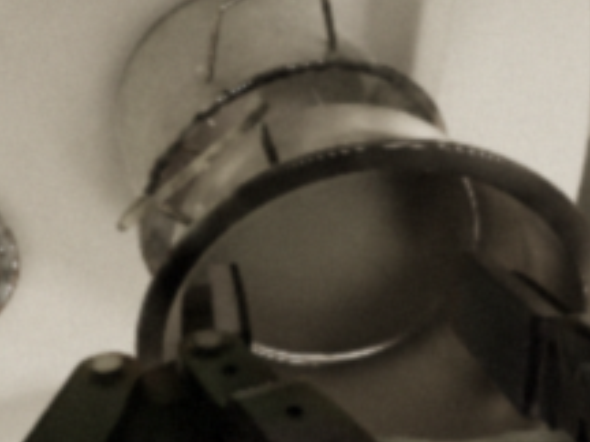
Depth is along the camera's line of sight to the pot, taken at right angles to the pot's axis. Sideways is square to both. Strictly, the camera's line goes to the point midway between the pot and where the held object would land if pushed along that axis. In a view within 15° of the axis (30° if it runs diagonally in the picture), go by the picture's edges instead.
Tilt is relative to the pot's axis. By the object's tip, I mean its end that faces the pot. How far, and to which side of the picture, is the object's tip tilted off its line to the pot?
6° to the right

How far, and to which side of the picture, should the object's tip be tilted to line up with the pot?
6° to the left

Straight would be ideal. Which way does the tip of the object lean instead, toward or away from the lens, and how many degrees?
Away from the lens, 15°

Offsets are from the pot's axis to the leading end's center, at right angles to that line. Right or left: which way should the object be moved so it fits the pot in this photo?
left

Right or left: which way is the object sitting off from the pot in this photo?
right

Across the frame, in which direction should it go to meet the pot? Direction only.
left
